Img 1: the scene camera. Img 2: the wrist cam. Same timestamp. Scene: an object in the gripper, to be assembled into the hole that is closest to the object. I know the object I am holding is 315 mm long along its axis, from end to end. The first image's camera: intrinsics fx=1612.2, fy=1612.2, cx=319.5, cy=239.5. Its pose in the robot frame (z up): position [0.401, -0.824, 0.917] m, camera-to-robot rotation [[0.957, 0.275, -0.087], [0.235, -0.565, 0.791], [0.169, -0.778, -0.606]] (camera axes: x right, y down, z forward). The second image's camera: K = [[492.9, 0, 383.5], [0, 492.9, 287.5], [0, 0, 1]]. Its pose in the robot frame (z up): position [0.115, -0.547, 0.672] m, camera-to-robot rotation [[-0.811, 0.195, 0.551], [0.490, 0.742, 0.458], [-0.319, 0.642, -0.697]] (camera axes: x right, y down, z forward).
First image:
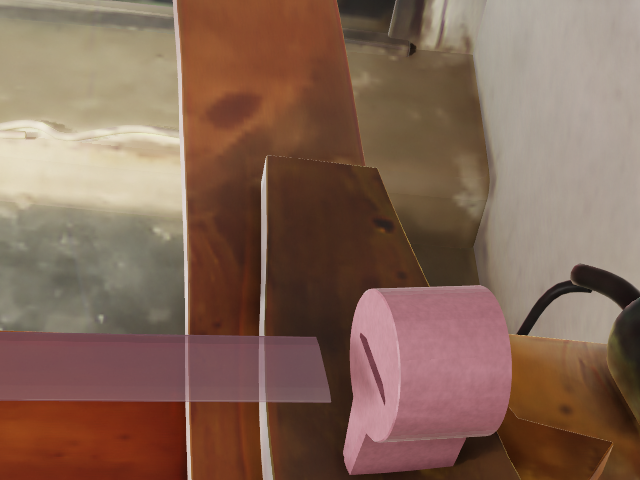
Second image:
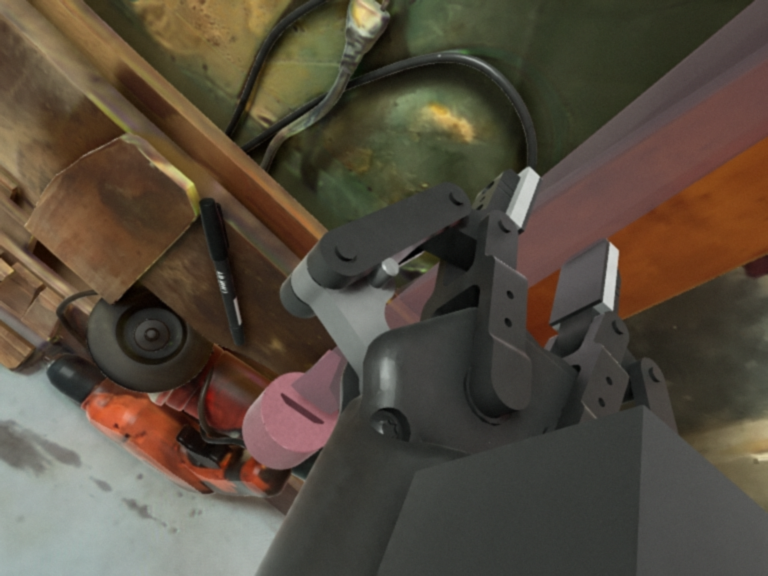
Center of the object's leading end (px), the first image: [323, 367]
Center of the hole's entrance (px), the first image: [373, 365]
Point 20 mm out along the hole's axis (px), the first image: [324, 367]
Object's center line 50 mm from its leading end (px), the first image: [196, 366]
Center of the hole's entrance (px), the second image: [301, 410]
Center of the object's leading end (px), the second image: [310, 400]
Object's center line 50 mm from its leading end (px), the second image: [344, 375]
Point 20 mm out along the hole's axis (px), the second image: [312, 400]
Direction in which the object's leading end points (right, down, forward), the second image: [-0.54, 0.47, 0.70]
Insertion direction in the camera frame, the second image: [-0.49, 0.52, 0.70]
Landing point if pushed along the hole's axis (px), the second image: [299, 410]
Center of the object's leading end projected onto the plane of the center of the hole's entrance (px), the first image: [374, 365]
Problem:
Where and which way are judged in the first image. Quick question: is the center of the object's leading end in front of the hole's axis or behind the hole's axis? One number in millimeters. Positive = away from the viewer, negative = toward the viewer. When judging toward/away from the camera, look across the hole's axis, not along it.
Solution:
-1.9
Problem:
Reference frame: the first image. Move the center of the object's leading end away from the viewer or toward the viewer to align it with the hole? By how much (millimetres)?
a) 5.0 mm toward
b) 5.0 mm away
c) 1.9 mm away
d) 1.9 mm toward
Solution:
c
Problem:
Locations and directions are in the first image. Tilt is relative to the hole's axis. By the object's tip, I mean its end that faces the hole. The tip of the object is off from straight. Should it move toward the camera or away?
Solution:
away
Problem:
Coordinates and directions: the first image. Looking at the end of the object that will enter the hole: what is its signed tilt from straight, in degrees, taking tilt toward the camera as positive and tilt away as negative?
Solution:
2°
